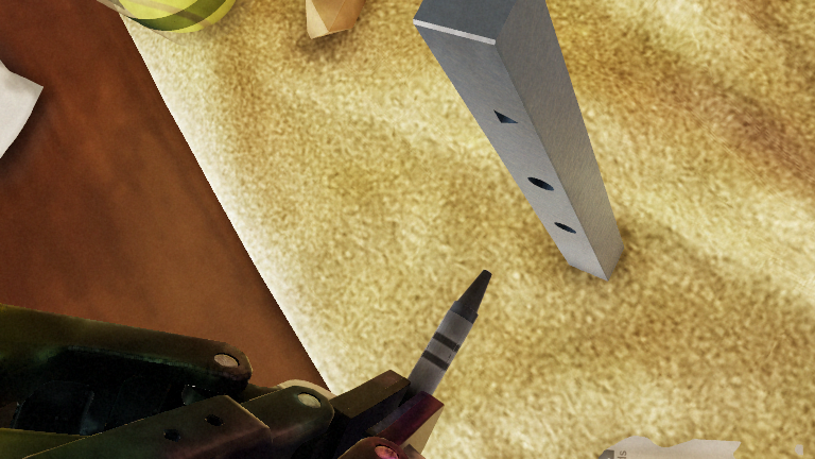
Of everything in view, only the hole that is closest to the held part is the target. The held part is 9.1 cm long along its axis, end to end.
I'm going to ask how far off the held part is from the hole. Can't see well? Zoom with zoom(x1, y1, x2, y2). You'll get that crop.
zoom(370, 140, 650, 420)
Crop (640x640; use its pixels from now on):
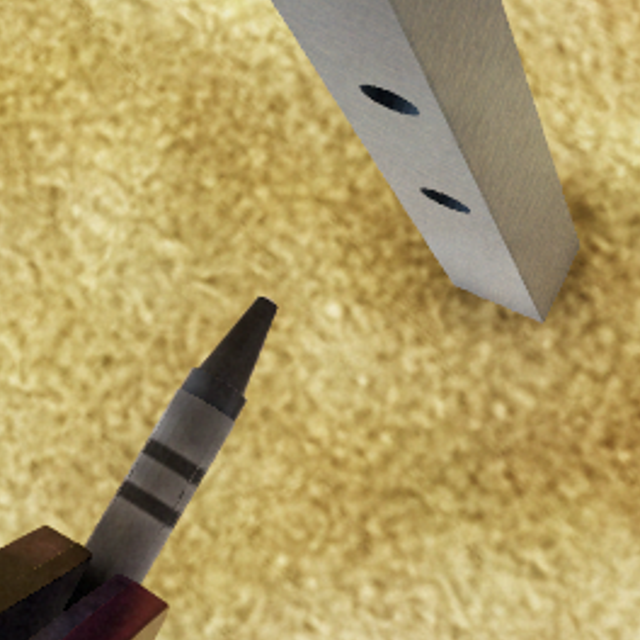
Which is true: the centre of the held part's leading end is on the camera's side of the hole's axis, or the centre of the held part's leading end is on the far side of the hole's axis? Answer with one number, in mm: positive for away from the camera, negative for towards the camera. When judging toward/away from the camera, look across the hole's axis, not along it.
1
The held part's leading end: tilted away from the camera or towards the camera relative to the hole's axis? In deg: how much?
4 deg away
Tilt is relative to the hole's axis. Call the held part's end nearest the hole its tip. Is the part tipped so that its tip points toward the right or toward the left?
Its tip points toward the right.
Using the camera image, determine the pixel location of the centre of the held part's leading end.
(270, 298)
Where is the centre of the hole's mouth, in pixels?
(389, 100)
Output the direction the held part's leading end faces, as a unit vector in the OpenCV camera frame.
[0.52, -0.84, 0.16]
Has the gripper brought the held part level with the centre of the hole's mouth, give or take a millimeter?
no
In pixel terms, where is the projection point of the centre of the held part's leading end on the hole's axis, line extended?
(287, 305)
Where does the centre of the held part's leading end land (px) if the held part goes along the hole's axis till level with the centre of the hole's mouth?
(371, 94)
